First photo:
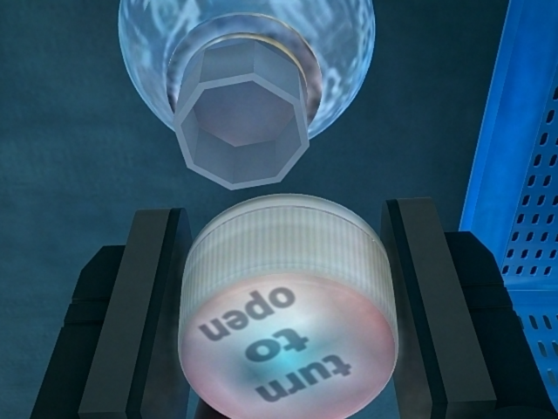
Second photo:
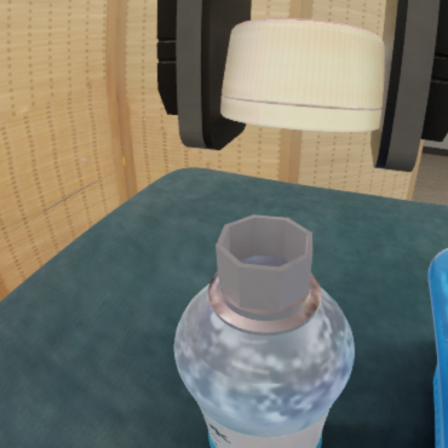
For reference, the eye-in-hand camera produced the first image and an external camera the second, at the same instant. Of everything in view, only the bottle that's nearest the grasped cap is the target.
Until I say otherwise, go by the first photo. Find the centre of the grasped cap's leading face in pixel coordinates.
(287, 280)
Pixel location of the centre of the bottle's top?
(241, 134)
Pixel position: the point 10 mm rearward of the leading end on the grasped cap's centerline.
(287, 325)
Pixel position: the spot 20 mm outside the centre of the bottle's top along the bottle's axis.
(237, 199)
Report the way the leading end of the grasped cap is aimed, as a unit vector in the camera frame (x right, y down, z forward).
[0.01, -0.53, 0.85]
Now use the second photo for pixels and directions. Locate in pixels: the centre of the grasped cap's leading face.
(301, 117)
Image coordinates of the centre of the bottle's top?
(265, 239)
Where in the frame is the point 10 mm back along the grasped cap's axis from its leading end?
(305, 66)
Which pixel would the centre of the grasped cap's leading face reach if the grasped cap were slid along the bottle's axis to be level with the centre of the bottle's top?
(290, 257)
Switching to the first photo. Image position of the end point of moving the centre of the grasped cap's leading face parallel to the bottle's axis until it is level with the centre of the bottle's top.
(283, 158)
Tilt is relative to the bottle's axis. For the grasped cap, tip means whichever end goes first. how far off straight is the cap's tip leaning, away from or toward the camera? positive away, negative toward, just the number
+6°
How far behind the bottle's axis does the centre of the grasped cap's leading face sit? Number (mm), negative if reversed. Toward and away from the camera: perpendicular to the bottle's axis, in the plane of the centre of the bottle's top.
+5.1
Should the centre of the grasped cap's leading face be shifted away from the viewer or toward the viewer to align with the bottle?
Toward
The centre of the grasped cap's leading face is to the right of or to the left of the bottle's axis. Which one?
Right
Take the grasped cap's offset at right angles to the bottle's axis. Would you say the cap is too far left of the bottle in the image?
No
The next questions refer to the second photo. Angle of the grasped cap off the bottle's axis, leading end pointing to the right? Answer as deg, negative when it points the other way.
0
